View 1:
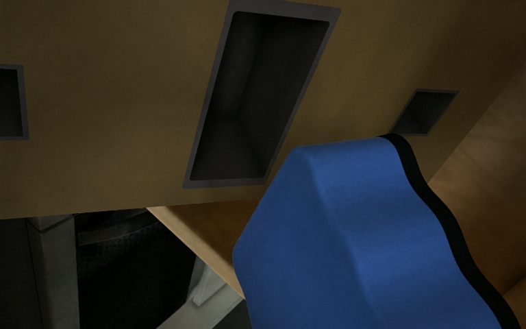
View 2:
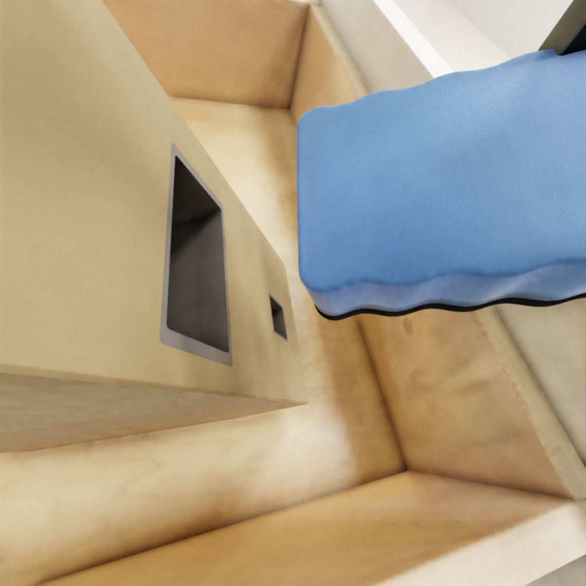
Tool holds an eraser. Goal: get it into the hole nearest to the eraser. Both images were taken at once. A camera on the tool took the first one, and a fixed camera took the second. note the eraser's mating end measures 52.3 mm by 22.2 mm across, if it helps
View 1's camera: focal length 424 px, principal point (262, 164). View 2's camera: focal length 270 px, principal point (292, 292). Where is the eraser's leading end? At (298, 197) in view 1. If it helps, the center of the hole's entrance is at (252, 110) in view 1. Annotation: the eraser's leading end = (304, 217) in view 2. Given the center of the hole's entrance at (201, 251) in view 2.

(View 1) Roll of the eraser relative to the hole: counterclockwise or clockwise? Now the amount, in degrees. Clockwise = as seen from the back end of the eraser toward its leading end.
3.9° counterclockwise
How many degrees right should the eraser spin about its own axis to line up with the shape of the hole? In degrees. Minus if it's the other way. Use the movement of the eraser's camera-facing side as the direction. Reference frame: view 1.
+3.9
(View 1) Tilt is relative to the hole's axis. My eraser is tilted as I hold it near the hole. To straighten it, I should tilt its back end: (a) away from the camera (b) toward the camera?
b
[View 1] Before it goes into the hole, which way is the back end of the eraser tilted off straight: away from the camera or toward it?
The back end is tilted 10.1° away from the camera.
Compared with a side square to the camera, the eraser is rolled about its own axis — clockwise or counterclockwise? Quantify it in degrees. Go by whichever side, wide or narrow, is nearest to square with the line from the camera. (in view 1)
31.8° clockwise
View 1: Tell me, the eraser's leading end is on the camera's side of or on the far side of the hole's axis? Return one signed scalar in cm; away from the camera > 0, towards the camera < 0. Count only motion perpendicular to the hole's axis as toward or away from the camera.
+0.04
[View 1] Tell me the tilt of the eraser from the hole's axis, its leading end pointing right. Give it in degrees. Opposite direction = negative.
+3.8
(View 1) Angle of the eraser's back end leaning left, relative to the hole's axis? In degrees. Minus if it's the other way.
+3.8
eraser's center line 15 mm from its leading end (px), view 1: (324, 257)
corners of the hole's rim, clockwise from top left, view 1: (234, 8), (330, 21), (263, 177), (188, 181)
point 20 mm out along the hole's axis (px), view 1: (278, 161)
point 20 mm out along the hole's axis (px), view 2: (265, 229)
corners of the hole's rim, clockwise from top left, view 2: (175, 152), (221, 209), (229, 353), (165, 329)
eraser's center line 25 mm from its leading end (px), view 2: (403, 202)
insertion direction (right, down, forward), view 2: [-0.94, 0.27, 0.21]
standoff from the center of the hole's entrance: 3.13 cm
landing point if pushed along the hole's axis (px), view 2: (203, 253)
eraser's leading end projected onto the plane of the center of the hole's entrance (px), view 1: (253, 110)
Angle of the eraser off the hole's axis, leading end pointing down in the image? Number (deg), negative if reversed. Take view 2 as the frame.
-9.7
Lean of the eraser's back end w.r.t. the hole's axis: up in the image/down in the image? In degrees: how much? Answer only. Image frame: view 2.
9.7° down
